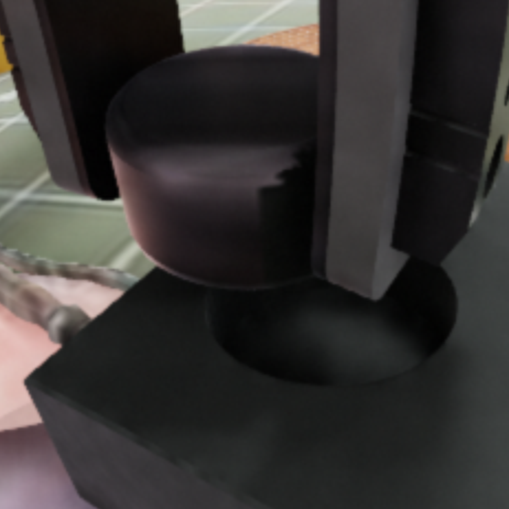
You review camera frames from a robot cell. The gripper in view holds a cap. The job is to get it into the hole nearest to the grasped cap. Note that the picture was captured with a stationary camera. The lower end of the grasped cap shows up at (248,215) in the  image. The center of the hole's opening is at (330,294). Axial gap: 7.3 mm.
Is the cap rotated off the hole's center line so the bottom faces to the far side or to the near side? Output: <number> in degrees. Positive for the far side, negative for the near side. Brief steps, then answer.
Bottom at (248,215)
10 mm back along its center line: (242,148)
If it were straight, that would be at (235,143)
The difference has a component of 4.7 px to the near side
At about 3.46 px/mm, that's 4.7 / 3.46 = 1.4 mm
Its top leans asin(1.4 / 10) = 8° that way, so its bottom points to the far side
Answer: 8
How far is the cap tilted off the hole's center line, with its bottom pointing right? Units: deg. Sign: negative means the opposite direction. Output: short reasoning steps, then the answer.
Bottom at (248,215)
10 mm back along its center line: (242,148)
If it were straight, that would be at (235,143)
The difference has a component of 7.1 px right
At about 8.58 px/mm, that's 7.1 / 8.58 = 0.8 mm
Its top leans asin(0.8 / 10) = 5° that way, so its bottom points left
Answer: -5
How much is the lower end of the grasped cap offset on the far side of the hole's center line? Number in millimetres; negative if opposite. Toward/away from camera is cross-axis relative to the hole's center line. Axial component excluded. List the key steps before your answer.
Bottom at (248,215), hole at (330,294)
Gap along the axis ≈ 7.3 mm
Pushed straight in, it lands at (255,262)
Its miss has a component of 37.9 px to the far side
Scale that way ≈ 4.63 px/mm
Offset = 37.9 / 4.63 = 8.2 mm
Answer: 8.2
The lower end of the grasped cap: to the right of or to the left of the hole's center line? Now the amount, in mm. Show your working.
Bottom at (248,215), hole at (330,294)
Gap along the axis ≈ 7.3 mm
Pushed straight in, it lands at (255,262)
Its miss has a component of 71.3 px left
Scale that way ≈ 7.86 px/mm
Offset = 71.3 / 7.86 = 9.1 mm
Answer: 9.1 mm left
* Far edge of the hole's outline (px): (318,226)
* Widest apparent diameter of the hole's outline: 254 px
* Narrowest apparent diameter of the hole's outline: 159 px
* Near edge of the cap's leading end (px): (250,297)
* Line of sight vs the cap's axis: 52 degrees
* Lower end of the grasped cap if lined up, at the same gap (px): (327,243)
